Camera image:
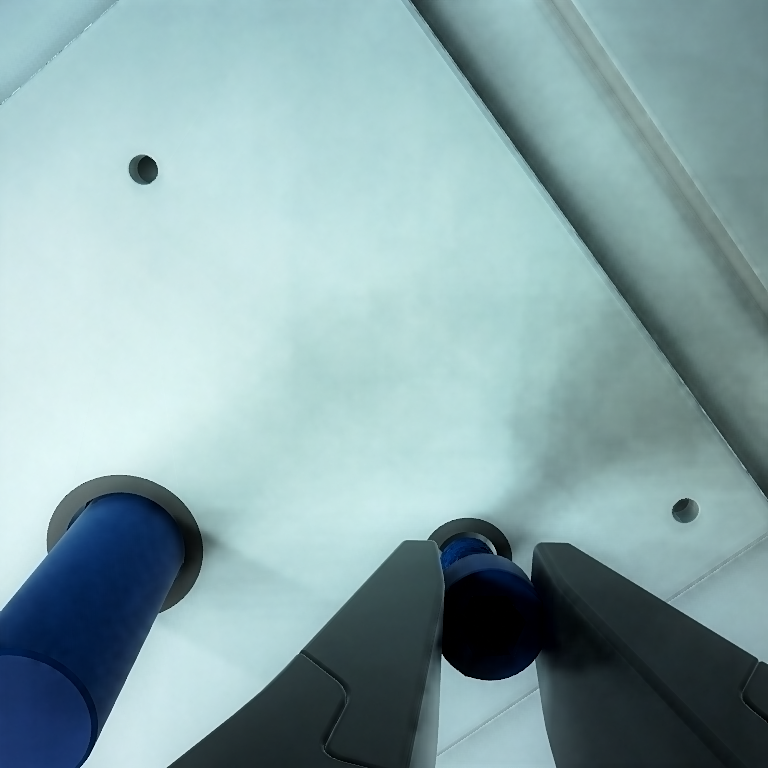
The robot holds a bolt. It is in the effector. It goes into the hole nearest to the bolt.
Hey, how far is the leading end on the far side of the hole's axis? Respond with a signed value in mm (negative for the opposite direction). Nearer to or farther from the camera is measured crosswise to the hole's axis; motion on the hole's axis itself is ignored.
-0.2
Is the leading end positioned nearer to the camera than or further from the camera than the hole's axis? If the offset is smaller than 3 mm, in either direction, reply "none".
none
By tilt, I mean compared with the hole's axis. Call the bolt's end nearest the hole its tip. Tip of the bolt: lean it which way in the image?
Right
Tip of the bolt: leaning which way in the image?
Left
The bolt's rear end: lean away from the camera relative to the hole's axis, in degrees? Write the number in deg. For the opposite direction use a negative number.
-12
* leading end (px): [467, 564]
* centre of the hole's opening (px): [466, 560]
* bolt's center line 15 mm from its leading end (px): [478, 593]
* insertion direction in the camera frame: [-0.01, -0.25, 0.97]
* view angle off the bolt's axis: 14 deg
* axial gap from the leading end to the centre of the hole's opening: 1.7 mm
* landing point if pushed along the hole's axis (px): [465, 559]
